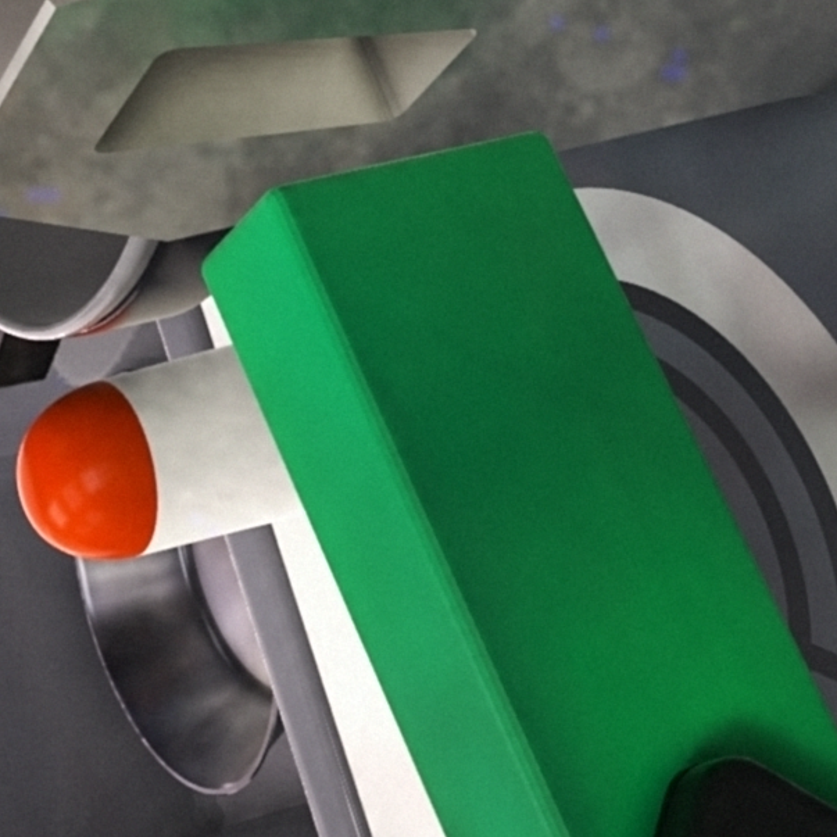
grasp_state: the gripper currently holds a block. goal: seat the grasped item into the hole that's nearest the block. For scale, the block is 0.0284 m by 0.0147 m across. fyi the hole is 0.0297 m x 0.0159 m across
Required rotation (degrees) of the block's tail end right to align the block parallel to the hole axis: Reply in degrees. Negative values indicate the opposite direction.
-2.4
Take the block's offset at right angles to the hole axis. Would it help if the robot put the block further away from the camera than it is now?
No
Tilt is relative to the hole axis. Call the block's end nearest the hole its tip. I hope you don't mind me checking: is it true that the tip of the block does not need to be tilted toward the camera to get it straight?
Yes
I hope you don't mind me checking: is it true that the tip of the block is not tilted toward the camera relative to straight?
No
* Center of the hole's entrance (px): [293, 89]
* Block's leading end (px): [376, 190]
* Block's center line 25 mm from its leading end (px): [502, 464]
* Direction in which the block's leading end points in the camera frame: [-0.44, -0.88, 0.19]
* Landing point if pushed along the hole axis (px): [335, 90]
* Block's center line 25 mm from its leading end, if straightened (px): [490, 467]
